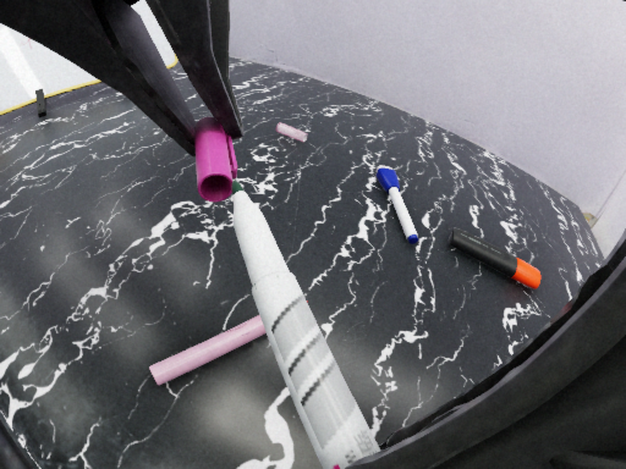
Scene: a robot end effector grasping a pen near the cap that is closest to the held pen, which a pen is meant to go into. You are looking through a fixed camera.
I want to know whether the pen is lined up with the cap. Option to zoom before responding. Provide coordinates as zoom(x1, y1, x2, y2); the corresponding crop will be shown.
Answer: zoom(140, 100, 290, 250)
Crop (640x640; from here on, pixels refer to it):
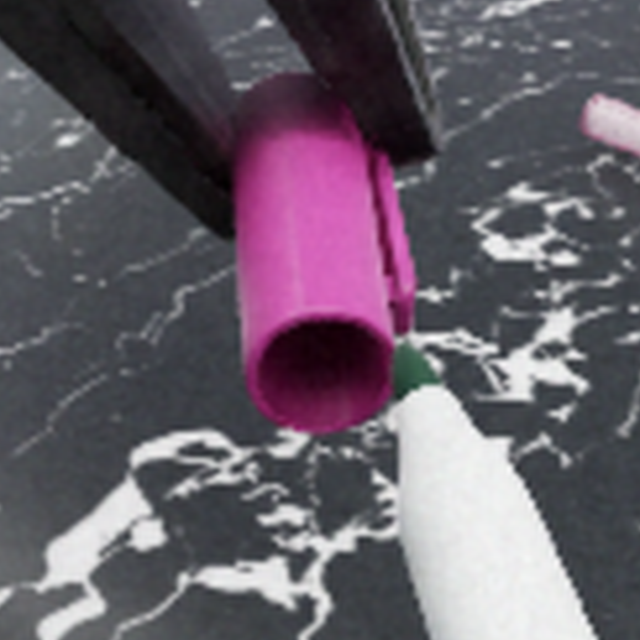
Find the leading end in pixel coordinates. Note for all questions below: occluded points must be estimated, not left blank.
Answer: [402, 347]
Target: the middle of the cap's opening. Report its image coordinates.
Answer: [322, 375]
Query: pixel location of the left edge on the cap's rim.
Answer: [257, 388]
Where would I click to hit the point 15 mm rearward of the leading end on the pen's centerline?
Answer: [457, 498]
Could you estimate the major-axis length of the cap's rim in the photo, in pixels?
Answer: 133
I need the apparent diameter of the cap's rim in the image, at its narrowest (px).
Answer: 106
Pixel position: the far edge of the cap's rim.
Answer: [332, 426]
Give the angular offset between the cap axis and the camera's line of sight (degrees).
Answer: 36.7
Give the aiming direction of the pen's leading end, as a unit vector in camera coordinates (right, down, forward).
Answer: [-0.39, -0.72, 0.58]
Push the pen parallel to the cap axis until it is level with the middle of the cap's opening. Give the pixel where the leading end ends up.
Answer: [399, 332]
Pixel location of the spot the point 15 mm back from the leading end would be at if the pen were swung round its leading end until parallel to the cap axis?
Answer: [435, 493]
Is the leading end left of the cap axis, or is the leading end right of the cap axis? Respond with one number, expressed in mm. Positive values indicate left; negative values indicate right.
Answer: -5.8
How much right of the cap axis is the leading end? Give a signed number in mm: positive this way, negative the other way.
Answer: 5.8
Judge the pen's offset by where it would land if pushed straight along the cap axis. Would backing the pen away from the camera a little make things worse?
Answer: No
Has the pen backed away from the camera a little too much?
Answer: No
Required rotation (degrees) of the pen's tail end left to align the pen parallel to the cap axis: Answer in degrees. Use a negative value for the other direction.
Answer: 4.9
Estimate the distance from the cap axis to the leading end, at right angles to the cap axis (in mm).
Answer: 6.2
